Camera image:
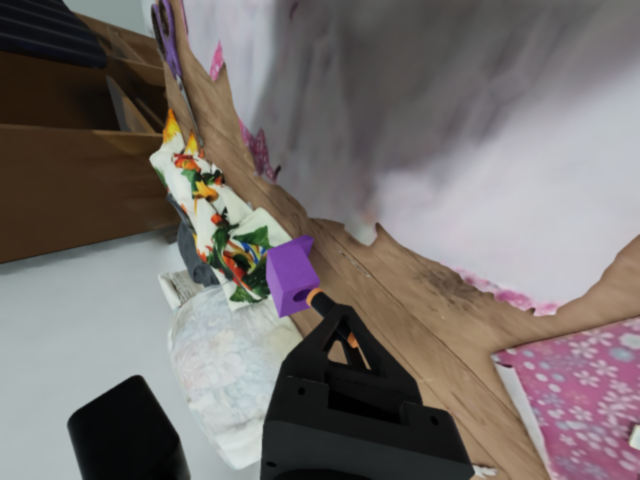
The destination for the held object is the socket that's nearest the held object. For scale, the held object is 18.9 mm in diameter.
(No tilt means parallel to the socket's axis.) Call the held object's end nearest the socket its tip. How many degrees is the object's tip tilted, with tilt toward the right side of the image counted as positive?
-18.5°
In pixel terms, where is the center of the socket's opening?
(302, 295)
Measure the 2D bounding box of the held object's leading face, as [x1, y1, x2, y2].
[305, 287, 320, 304]
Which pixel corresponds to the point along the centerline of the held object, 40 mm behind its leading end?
(344, 323)
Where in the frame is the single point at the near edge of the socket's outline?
(300, 291)
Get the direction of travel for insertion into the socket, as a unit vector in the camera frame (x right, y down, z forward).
[-0.43, -0.65, 0.63]
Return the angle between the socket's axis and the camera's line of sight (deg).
62.4°
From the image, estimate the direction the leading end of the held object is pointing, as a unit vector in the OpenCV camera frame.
[-0.67, -0.39, 0.63]
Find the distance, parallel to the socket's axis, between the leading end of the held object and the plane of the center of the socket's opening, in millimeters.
5.6 mm
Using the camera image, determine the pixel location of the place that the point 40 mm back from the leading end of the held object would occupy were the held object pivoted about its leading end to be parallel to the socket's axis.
(333, 335)
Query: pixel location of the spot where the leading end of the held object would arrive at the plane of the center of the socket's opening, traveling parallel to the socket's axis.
(311, 291)
